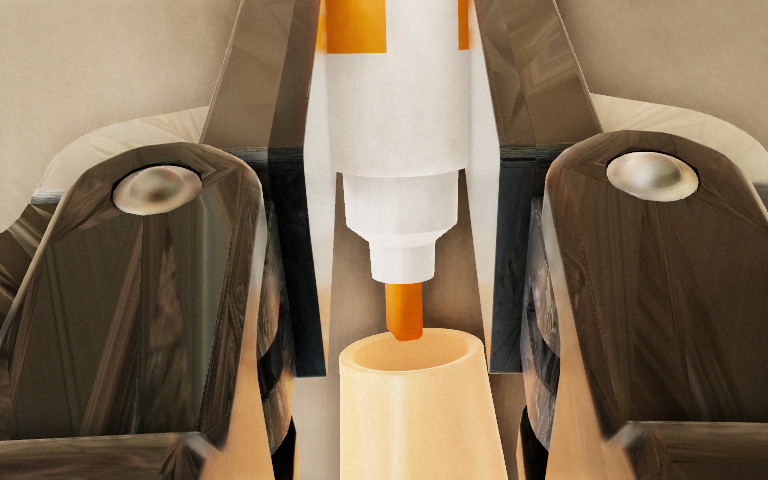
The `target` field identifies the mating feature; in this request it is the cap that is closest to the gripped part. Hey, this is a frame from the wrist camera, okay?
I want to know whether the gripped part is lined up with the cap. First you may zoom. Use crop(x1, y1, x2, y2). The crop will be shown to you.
crop(200, 40, 620, 460)
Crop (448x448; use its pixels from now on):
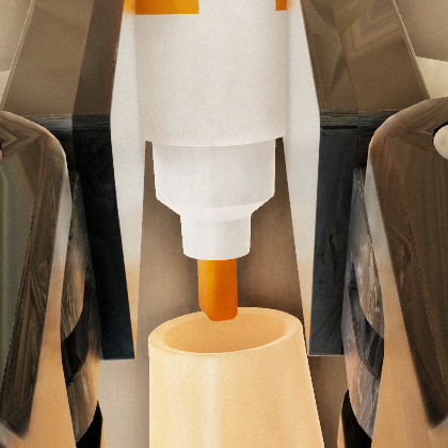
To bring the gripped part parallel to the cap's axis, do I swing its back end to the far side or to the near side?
Far side
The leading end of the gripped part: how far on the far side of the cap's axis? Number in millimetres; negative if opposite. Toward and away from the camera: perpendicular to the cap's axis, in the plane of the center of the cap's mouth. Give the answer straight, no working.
+3.0
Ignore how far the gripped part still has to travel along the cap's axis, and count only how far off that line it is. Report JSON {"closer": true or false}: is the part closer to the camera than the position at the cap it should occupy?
{"closer": false}
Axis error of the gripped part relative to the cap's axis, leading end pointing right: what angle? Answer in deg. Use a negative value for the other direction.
-3.8
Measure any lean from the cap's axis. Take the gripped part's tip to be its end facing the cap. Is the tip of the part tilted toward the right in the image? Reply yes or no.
no
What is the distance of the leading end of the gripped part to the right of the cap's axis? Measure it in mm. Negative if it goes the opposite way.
-0.5
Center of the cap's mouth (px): (224, 329)
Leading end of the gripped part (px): (218, 315)
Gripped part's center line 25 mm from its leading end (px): (212, 75)
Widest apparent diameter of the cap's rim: 126 px
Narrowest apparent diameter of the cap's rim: 38 px
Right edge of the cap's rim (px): (287, 323)
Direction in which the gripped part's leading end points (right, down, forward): [0.03, 0.97, 0.23]
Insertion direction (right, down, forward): [0.10, 0.98, 0.18]
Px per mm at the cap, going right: 9.8
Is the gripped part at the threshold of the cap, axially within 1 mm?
Yes
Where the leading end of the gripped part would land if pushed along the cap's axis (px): (218, 321)
